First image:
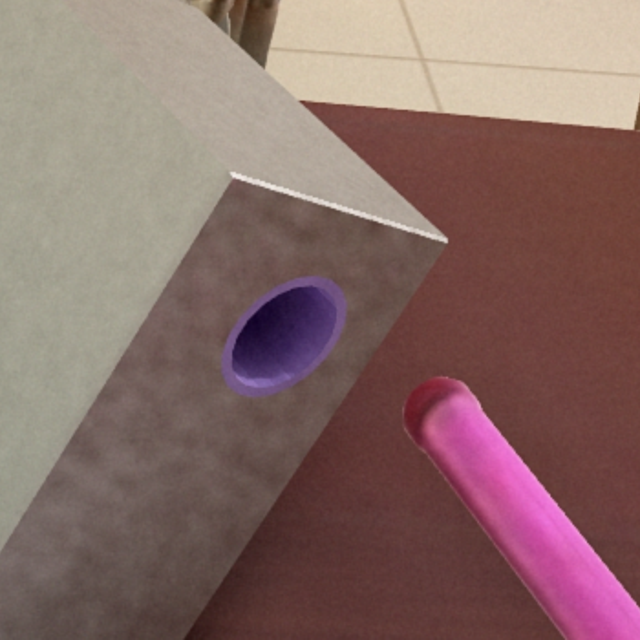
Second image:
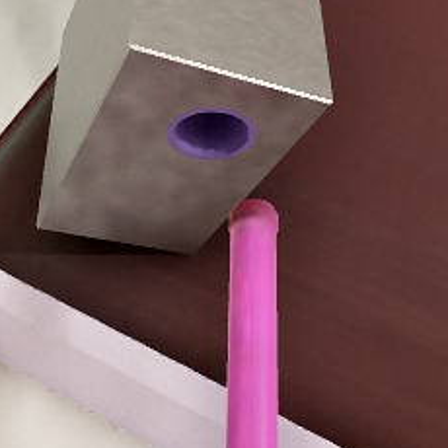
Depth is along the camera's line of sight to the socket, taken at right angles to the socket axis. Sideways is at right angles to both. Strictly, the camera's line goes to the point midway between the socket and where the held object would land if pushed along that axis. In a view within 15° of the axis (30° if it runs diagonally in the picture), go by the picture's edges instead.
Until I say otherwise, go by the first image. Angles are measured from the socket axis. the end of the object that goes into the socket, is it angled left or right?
right
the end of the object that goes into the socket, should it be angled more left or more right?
left
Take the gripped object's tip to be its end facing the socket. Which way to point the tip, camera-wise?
Away from the camera.
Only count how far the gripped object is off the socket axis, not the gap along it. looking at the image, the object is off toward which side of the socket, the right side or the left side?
the right side
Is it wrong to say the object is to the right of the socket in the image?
No
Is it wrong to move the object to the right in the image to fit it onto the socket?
Yes
